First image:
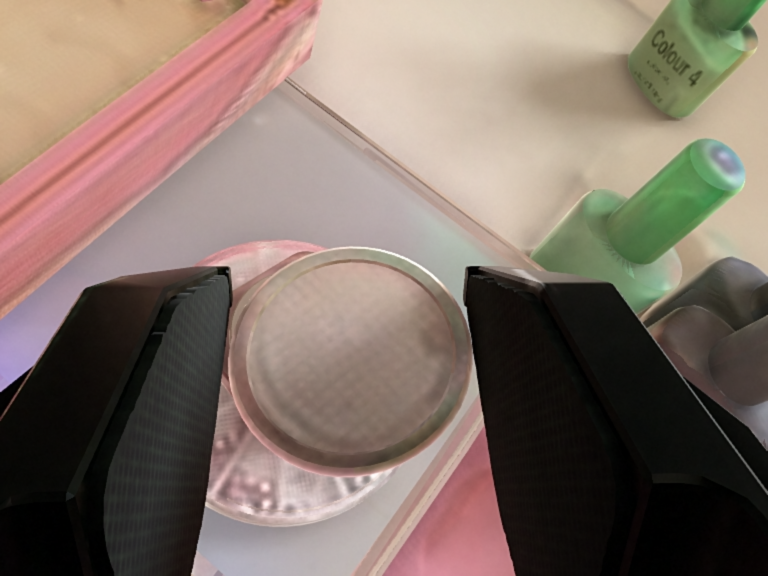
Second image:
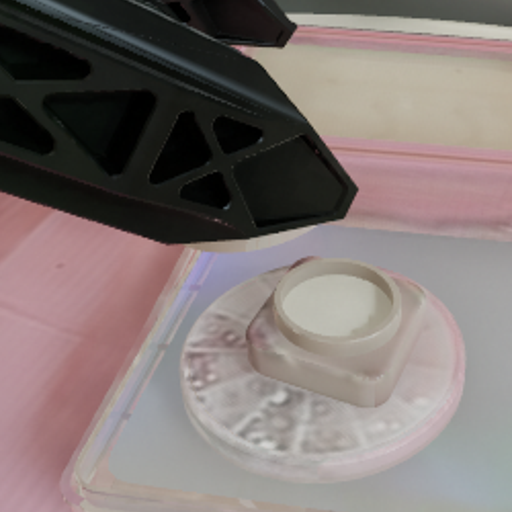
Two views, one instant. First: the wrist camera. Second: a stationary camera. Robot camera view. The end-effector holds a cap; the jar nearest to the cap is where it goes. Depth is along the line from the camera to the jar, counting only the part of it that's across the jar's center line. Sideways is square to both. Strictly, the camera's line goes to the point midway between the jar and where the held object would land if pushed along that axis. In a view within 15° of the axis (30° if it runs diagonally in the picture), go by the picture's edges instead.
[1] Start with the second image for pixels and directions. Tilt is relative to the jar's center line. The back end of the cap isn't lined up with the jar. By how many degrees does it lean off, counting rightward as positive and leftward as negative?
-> -9°
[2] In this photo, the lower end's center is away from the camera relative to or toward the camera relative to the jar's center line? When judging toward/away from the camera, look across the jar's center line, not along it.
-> toward
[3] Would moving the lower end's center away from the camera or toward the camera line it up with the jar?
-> away
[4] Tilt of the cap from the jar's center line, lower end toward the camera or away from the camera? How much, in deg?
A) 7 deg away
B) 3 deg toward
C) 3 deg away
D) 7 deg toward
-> D
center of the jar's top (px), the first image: (302, 328)
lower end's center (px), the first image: (351, 364)
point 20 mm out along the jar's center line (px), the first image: (320, 281)
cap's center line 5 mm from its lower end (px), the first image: (352, 355)
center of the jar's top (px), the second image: (337, 296)
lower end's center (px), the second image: (252, 205)
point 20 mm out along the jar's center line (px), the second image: (336, 216)
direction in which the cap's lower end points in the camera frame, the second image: [0.16, 0.87, 0.46]
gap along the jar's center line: 30.5 mm
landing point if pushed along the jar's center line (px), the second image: (262, 333)
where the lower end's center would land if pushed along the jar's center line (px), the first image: (315, 422)
